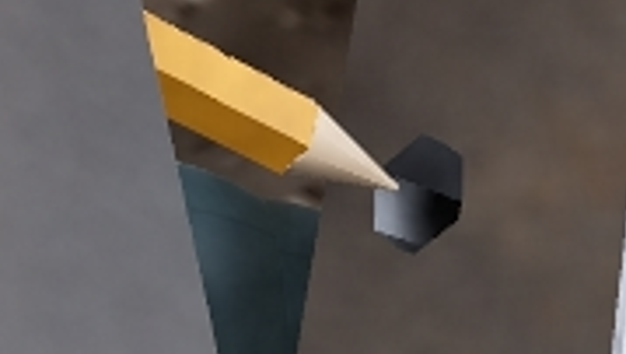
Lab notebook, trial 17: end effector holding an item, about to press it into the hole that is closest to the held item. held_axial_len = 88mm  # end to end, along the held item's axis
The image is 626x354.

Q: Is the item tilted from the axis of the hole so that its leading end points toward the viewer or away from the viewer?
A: toward

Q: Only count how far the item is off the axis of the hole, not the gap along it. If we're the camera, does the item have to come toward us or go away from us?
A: away from us

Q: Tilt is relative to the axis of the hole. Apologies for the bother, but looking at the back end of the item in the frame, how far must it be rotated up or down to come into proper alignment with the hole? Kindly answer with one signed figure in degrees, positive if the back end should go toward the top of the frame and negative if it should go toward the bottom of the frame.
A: -6°

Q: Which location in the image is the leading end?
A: (395, 188)

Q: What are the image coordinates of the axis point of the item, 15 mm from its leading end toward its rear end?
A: (263, 119)

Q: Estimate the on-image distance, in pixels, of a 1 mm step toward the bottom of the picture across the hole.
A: 11.1

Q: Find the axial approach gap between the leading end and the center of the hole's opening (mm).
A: 4.2

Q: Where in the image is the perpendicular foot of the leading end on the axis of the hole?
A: (385, 181)

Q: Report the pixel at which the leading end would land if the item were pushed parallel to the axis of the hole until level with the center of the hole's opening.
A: (428, 200)

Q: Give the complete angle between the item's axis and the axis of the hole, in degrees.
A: 10
